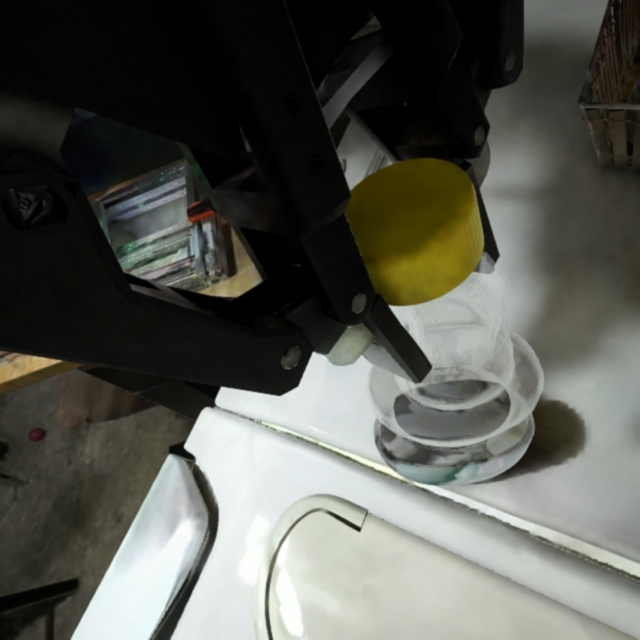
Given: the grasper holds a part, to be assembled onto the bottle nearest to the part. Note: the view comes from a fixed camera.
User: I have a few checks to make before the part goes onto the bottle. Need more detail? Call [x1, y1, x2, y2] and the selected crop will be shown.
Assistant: [270, 90, 580, 400]
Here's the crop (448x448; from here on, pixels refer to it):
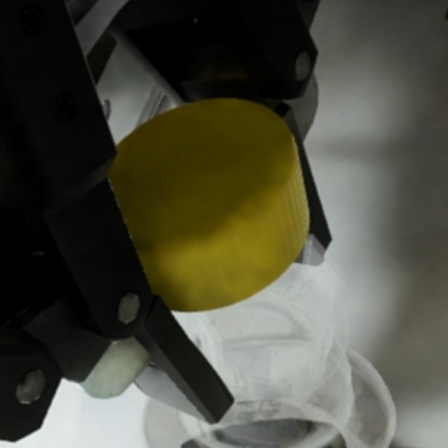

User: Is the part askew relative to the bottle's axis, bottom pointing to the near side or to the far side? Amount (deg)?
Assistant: Near side, 7°

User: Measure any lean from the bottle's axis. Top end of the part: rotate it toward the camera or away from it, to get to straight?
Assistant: Toward

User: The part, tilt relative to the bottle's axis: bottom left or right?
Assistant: Right

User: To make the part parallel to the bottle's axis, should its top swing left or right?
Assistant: Right

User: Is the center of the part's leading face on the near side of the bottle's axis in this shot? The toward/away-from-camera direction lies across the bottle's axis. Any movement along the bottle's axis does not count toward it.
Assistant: No

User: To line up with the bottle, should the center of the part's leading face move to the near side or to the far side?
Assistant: Near side

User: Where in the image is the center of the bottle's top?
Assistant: (264,286)

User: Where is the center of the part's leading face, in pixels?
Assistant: (207,234)

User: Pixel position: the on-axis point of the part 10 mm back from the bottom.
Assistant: (192,196)

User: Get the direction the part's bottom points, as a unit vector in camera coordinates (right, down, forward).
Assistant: [0.42, 0.53, 0.73]

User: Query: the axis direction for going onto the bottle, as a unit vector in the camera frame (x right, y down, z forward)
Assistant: [0.27, 0.45, 0.85]

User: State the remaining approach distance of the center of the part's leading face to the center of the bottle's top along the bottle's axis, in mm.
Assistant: 11.3 mm

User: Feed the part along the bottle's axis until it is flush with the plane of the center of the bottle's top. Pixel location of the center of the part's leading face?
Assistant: (210,268)
